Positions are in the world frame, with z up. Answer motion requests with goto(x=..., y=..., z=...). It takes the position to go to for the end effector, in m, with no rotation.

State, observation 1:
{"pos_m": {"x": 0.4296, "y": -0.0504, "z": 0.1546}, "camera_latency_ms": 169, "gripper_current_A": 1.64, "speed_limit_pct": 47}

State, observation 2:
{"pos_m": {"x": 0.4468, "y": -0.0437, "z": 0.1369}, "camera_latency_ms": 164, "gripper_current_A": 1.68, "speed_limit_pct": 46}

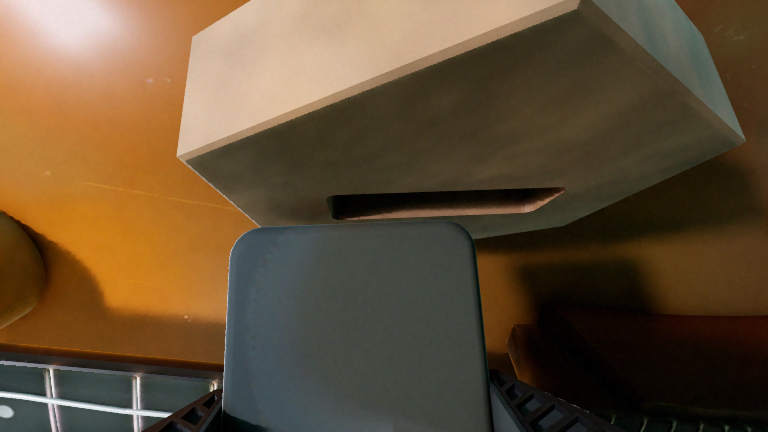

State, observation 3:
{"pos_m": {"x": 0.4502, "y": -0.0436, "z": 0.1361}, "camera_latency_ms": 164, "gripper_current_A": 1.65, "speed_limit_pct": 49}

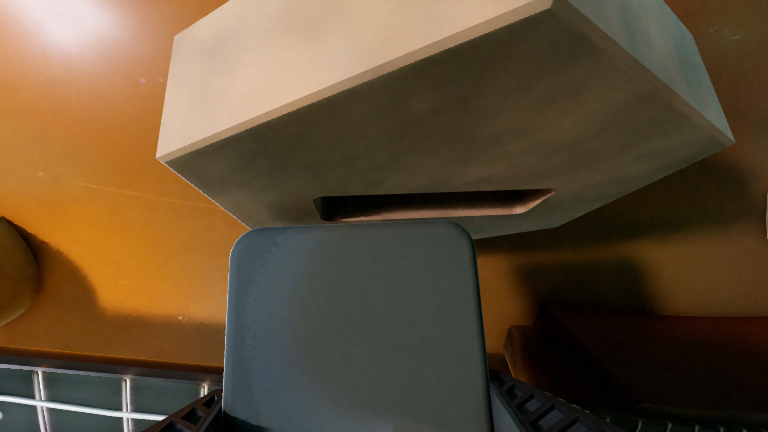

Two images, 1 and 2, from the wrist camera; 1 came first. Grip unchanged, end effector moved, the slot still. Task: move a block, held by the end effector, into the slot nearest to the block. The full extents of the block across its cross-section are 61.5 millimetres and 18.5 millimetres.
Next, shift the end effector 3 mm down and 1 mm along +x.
goto(x=0.4512, y=-0.0436, z=0.1331)
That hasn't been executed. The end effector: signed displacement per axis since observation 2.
{"x": 0.0034, "y": 0.0001, "z": -0.0008}
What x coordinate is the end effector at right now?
0.4502 m
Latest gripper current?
1.65 A
